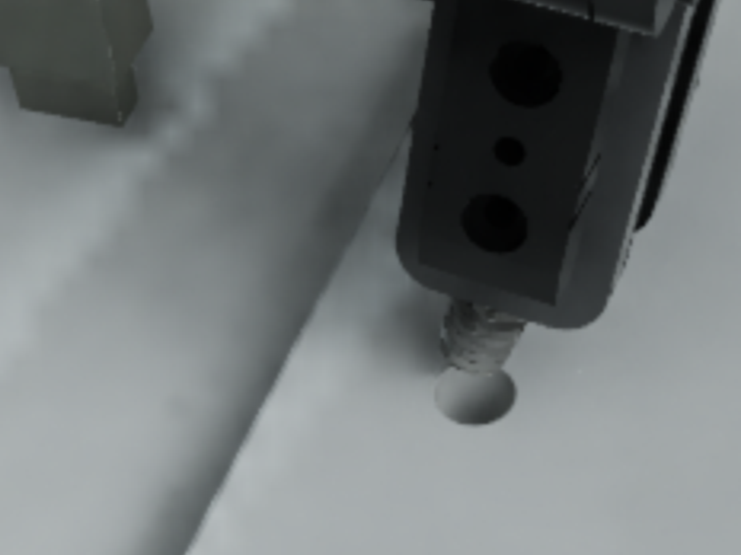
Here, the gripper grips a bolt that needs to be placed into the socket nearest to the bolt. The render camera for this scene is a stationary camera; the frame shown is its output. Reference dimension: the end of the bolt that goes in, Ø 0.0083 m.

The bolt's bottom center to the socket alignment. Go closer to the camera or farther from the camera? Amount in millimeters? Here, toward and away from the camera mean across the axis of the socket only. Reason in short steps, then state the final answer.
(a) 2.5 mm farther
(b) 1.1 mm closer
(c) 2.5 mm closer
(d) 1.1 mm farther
Bottom at x=469, y=350, socket at x=474, y=392
Gap along the axis ≈ 4.4 mm
Pushed straight in, it lands at x=470, y=375
Its miss has a component of 17.4 px farther from the camera
Scale that way ≈ 6.88 px/mm
Offset = 17.4 / 6.88 = 2.5 mm
So: c
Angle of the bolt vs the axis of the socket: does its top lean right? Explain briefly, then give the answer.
Bottom at x=469, y=350
10 mm back along its center line: x=503, y=287
If it were straight, that would be at x=467, y=291
The difference has a component of 35.5 px right
At about 9.41 px/mm, that's 35.5 / 9.41 = 3.8 mm
Its top leans asin(3.8 / 10) = 22° that way, so its bottom points left
So: Yes
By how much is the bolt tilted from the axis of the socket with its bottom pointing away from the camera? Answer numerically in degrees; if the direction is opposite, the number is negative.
-7
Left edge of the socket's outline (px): x=434, y=393
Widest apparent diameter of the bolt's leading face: 75 px
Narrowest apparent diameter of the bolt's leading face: 47 px
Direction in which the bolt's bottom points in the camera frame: [-0.24, 0.64, 0.73]
